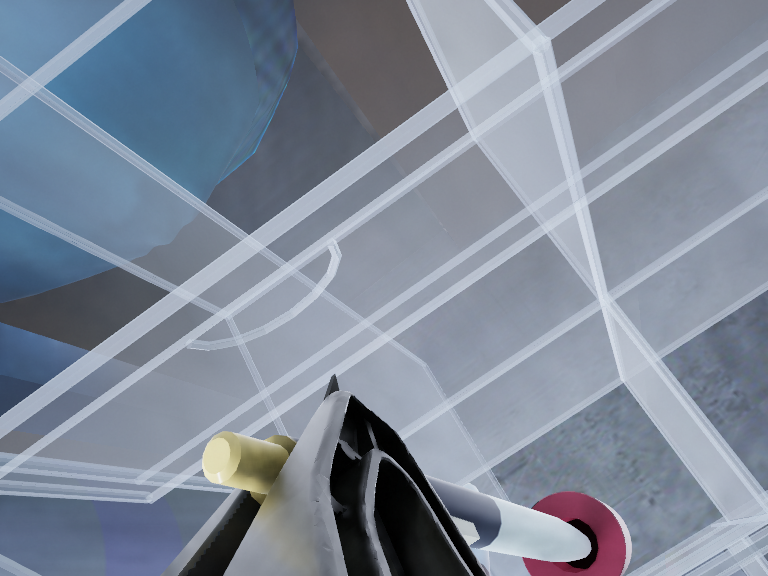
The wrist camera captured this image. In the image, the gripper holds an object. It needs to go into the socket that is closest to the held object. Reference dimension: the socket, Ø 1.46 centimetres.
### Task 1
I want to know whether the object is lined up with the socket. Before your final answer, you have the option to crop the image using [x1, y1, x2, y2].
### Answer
[510, 426, 660, 576]
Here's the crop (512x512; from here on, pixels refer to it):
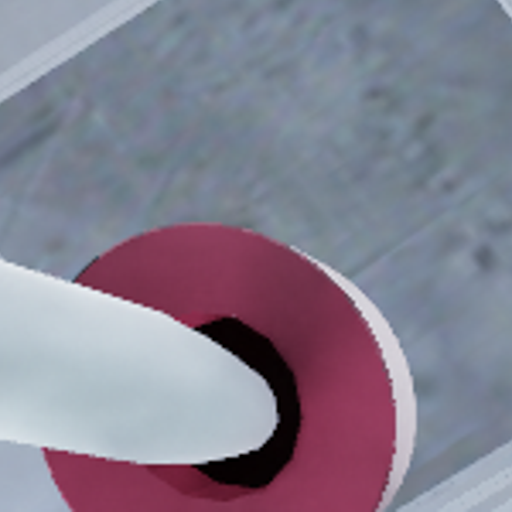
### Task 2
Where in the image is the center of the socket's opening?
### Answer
(209, 405)
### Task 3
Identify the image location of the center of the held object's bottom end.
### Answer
(261, 416)
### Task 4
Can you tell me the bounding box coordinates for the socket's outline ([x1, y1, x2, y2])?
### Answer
[120, 311, 300, 501]
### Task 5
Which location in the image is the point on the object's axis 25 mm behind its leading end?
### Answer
(159, 389)
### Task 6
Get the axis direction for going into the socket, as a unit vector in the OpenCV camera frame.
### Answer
[0.35, 0.31, 0.89]
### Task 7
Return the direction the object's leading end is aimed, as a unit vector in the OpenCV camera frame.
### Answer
[0.52, 0.36, 0.78]
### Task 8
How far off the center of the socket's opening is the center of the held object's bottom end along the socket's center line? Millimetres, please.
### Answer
Hard to tell from nearly end-on: roughly 0 to 3 mm. A look from the side would settle it.
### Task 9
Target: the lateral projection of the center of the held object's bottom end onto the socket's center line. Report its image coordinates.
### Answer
(208, 405)
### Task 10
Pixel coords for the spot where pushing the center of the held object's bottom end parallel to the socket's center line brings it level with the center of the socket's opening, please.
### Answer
(262, 415)
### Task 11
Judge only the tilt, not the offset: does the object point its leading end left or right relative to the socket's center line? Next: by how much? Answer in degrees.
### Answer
Right, 11°
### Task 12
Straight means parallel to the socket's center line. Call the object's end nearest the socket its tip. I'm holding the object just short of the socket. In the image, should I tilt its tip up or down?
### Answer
Up
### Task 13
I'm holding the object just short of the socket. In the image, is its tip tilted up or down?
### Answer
Down
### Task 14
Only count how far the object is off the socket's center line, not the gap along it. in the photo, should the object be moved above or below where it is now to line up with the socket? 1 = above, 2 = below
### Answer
1
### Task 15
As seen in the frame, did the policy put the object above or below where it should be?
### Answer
Below
